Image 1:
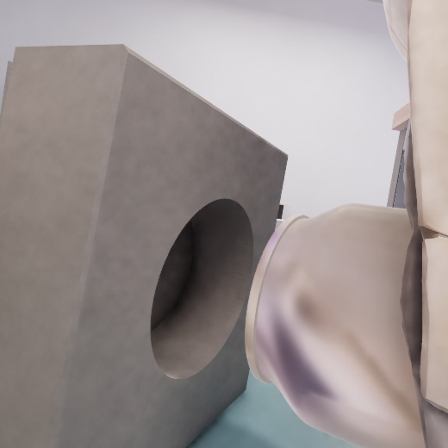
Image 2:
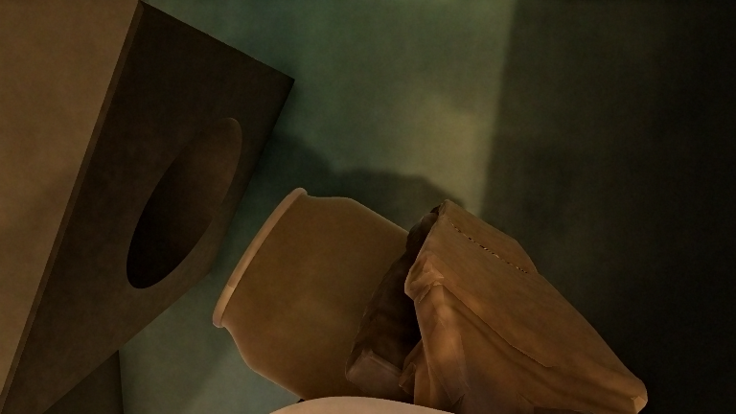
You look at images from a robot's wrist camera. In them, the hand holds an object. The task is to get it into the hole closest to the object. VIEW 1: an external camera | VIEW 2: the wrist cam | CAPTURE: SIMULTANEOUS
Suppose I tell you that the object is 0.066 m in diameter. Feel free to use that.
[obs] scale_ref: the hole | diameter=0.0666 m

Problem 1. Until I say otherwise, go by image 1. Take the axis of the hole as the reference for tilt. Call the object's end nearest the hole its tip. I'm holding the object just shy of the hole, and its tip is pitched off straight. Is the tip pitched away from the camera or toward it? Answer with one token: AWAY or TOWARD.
AWAY
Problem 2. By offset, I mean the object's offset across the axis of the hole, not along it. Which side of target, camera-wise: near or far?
Near.
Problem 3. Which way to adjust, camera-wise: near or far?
Far.
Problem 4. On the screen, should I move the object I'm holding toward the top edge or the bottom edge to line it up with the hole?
bottom
